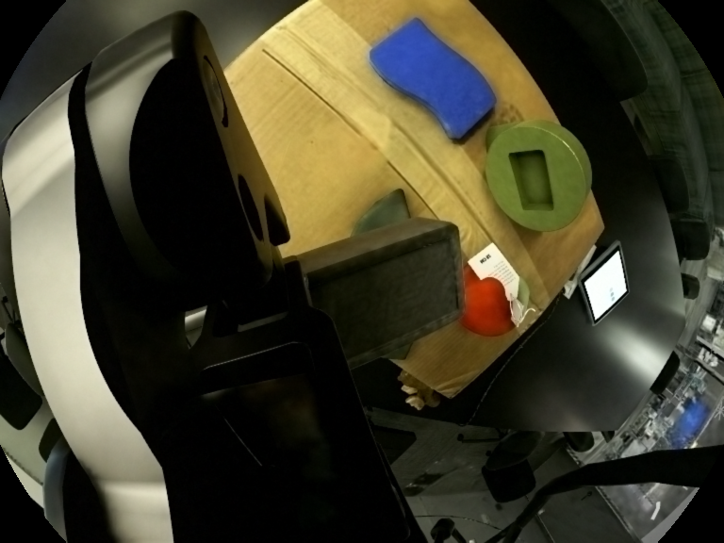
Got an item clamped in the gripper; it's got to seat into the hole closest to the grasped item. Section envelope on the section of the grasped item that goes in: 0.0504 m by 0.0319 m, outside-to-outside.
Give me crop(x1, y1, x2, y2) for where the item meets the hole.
crop(190, 30, 580, 420)
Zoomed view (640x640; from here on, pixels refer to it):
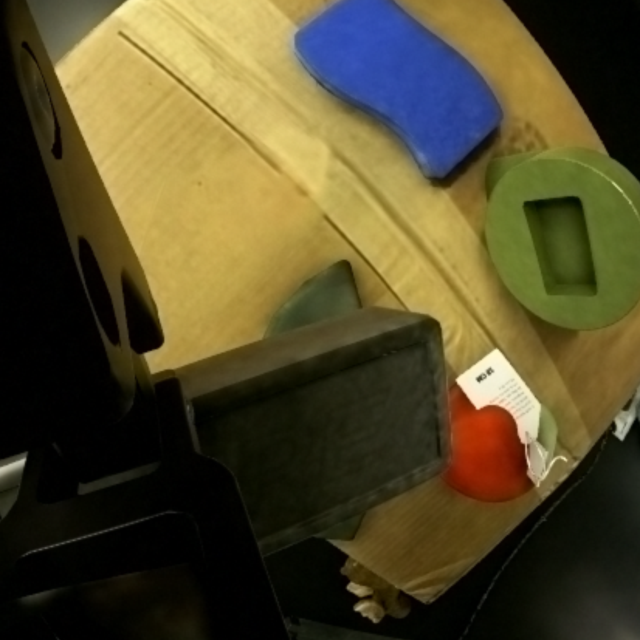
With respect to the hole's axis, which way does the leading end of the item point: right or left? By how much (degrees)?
Right, 16°
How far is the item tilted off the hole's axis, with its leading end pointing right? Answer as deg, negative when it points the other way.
+16
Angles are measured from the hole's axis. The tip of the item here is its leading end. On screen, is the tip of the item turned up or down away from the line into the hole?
down
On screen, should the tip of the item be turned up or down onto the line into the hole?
up
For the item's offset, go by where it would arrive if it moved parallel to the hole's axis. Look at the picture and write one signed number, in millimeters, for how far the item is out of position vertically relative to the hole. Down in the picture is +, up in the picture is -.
-2.2 mm
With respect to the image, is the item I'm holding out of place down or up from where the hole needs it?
up
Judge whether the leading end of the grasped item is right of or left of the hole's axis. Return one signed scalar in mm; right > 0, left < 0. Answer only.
+1.3
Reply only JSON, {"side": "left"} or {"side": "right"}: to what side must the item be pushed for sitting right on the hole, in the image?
{"side": "left"}
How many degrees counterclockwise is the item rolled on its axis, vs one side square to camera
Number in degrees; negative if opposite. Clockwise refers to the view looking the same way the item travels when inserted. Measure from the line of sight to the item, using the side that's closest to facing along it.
-27
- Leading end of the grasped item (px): (420, 384)
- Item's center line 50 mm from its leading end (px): (273, 444)
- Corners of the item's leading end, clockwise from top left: (381, 306), (443, 316), (458, 466), (403, 434)
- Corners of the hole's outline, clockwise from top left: (521, 201), (579, 195), (600, 296), (545, 294)
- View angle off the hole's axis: 30°
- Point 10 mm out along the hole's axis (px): (555, 255)
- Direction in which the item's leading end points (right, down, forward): [0.91, -0.34, 0.26]
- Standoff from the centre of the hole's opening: 124.2 mm
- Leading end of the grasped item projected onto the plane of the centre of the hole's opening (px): (566, 246)
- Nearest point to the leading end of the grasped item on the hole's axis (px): (416, 385)
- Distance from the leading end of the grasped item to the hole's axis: 2.5 mm
